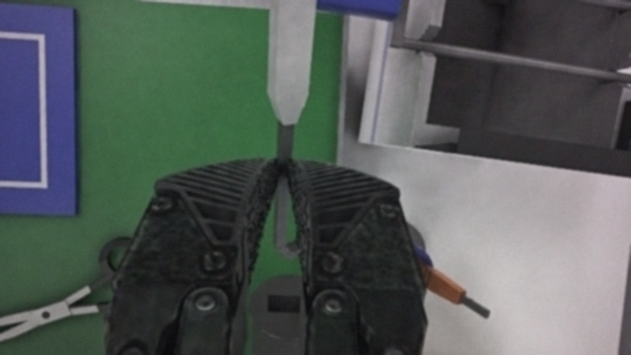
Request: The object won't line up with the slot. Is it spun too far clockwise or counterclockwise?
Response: It's spun 26° too far counterclockwise.

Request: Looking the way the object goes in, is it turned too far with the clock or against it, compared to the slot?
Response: Against it

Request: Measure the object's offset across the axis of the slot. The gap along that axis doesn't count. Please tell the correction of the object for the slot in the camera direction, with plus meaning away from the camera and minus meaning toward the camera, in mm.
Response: -3.6 mm

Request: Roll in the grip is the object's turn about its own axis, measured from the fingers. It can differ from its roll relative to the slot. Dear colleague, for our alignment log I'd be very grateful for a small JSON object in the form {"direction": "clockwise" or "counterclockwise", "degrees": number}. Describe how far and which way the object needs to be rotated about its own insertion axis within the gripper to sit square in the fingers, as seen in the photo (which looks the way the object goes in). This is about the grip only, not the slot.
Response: {"direction": "clockwise", "degrees": 26}

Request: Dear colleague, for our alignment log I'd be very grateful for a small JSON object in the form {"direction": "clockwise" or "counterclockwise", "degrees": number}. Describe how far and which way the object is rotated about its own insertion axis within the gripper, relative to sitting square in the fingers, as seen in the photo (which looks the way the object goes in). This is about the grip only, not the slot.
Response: {"direction": "counterclockwise", "degrees": 26}
